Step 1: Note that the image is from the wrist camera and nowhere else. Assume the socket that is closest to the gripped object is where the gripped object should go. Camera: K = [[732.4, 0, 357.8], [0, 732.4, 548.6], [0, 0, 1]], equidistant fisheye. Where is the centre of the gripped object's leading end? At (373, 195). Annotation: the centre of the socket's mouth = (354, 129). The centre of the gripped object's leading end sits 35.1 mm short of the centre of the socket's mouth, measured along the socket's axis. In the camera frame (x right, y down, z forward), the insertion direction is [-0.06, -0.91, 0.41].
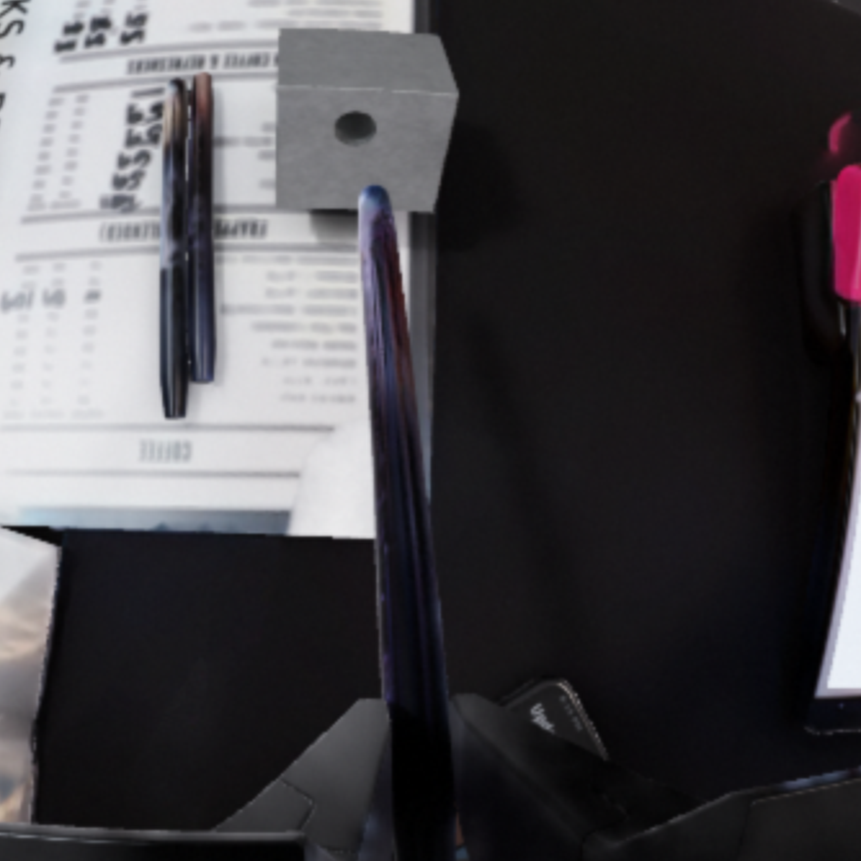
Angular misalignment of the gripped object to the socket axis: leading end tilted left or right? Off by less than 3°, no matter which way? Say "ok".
ok
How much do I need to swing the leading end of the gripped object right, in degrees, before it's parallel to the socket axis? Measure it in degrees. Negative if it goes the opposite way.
-1
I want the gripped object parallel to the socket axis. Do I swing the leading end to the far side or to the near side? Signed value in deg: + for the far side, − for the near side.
-6
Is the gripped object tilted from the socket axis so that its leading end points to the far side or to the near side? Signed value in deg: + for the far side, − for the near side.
6
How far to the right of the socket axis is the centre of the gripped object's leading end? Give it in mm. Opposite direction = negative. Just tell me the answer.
3.0
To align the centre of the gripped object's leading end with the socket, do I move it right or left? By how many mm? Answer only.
Left, 3.0 mm
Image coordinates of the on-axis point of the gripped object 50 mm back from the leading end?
(385, 318)
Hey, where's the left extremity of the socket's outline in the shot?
(333, 131)
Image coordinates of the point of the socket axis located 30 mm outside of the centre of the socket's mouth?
(361, 187)
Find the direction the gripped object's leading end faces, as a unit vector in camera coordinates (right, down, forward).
[-0.04, -0.87, 0.49]
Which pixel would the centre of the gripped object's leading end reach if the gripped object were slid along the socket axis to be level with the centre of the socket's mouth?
(364, 126)
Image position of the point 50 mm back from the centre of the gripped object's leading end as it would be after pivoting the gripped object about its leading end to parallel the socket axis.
(391, 333)
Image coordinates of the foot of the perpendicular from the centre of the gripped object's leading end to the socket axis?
(363, 198)
